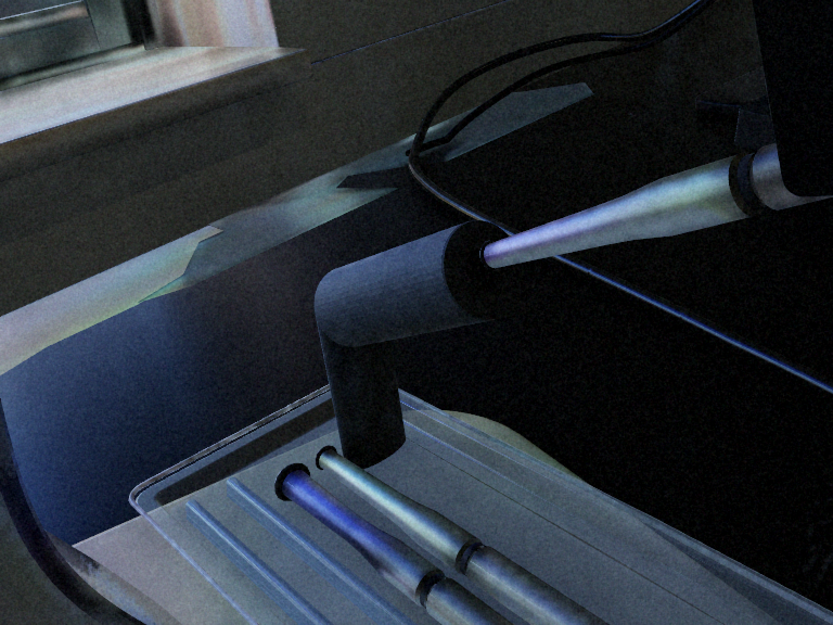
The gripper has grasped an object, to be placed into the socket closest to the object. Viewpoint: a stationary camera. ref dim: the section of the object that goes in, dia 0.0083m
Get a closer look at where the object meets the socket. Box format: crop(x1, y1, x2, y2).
crop(340, 170, 570, 400)
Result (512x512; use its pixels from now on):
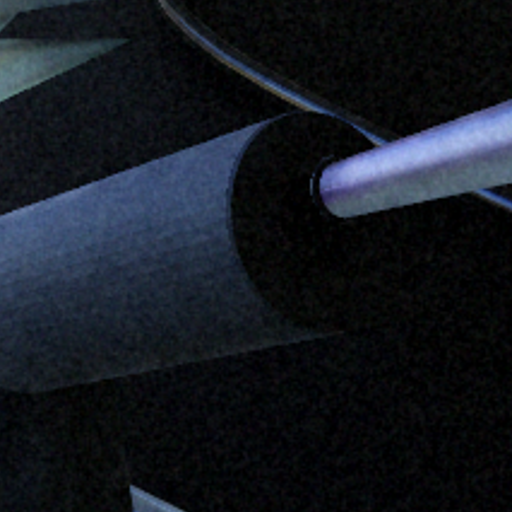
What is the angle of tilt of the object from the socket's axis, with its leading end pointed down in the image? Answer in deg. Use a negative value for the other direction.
-1
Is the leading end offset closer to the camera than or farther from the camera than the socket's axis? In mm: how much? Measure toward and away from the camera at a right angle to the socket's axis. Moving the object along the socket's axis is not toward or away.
closer, 7.2 mm
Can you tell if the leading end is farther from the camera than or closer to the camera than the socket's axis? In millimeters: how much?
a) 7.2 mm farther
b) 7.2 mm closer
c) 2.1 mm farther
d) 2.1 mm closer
b
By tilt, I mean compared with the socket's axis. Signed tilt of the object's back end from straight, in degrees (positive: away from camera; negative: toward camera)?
+2°
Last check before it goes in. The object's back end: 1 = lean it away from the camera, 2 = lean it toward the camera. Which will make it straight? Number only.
2
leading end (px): (334, 190)
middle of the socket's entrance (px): (322, 221)
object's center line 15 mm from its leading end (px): (449, 158)
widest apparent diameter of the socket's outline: 103 px
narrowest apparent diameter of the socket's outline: 79 px
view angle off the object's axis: 42 deg
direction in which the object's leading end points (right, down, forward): [-0.58, 0.13, 0.81]
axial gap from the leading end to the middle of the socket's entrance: 11.9 mm
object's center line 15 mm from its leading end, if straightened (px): (444, 158)
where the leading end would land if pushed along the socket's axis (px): (258, 213)
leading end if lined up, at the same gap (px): (400, 199)
